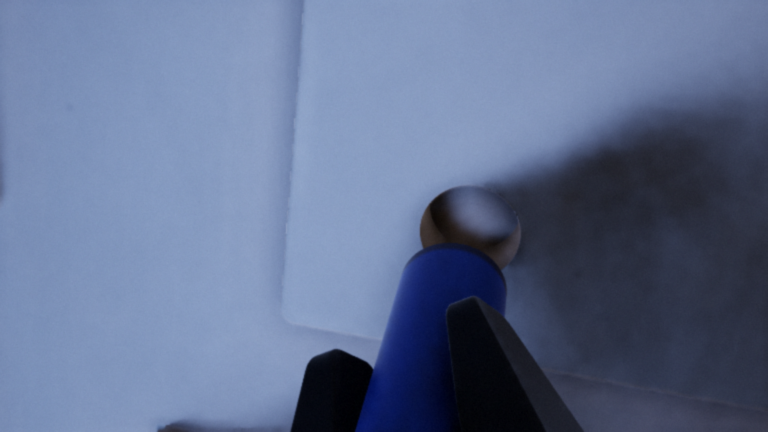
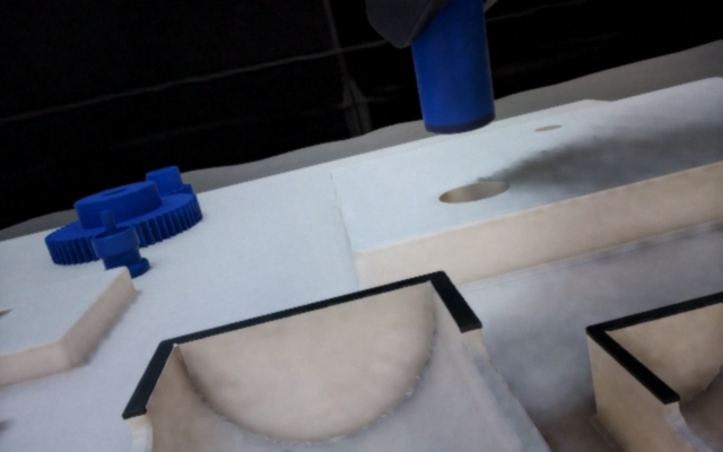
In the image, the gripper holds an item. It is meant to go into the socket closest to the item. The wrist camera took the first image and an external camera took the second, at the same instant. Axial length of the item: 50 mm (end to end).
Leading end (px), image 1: [453, 287]
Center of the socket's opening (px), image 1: [469, 233]
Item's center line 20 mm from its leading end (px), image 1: [436, 369]
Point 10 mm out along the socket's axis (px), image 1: [465, 256]
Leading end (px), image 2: [460, 123]
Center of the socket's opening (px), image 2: [473, 191]
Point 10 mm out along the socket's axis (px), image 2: [466, 151]
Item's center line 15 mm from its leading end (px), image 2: [450, 57]
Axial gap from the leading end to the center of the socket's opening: 17.0 mm
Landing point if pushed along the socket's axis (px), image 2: [472, 194]
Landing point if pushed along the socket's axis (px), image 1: [462, 245]
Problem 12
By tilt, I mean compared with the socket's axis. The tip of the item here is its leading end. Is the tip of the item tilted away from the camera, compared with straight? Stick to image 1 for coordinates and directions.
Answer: No
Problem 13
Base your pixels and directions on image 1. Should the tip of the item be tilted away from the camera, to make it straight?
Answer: Yes
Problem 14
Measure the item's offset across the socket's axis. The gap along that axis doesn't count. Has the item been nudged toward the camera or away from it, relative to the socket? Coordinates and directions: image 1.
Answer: Away from it
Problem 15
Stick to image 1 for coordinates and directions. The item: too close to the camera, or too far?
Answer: Too far
